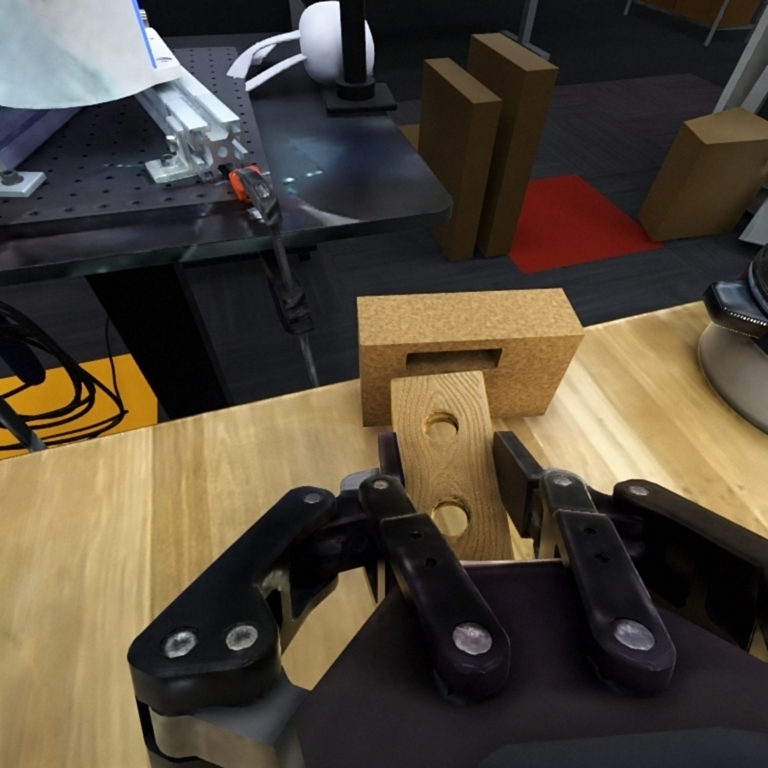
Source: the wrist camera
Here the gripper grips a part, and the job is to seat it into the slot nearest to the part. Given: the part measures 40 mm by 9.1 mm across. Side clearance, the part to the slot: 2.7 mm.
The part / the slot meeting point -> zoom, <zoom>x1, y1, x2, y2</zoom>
<zoom>290, 270, 600, 580</zoom>
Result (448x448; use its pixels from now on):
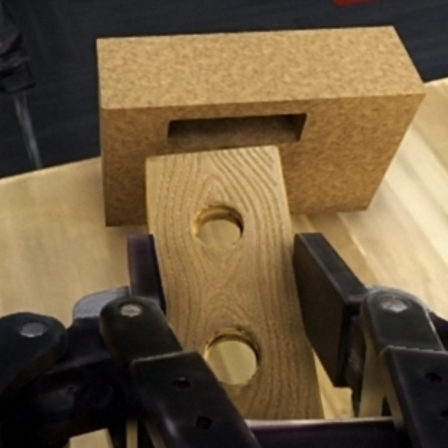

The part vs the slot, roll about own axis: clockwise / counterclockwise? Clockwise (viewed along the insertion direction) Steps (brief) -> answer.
Across its leading end, its midline runs from [146, 162] to [276, 151]
Matched to the slot, that would run from [146, 157] to [275, 157]
So it's rolled about 9° counterclockwise
So: Counterclockwise

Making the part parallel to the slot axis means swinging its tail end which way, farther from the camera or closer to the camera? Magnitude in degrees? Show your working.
If it were straight, the part would be seen about 51° from end-on
It's seen about 56° from end-on
Its tail end leans 56 - 51 = 5° farther from the camera, so its leading end points closer to the camera
So: Closer, 5 degrees

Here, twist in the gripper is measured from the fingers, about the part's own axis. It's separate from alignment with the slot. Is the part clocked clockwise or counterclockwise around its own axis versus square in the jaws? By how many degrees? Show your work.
Across its leading end, its midline runs from [146, 162] to [276, 151]
Square in the fingers, that would run from [146, 157] to [275, 156]
So it's rolled about 9° counterclockwise
So: Counterclockwise, 9 degrees

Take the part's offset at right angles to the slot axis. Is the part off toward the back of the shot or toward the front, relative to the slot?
Toward the front

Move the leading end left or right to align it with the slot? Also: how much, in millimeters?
Right, 9.5 mm
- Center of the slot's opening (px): [236, 131]
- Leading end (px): [210, 157]
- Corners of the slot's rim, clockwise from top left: [168, 120], [308, 112], [298, 142], [166, 149]
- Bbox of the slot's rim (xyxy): [166, 112, 308, 149]
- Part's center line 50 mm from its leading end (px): [226, 313]
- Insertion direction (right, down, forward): [-0.09, -0.77, 0.63]
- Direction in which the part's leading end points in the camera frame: [-0.02, -0.83, 0.56]
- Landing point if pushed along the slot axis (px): [203, 122]
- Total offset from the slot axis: 12.5 mm
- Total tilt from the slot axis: 7 degrees
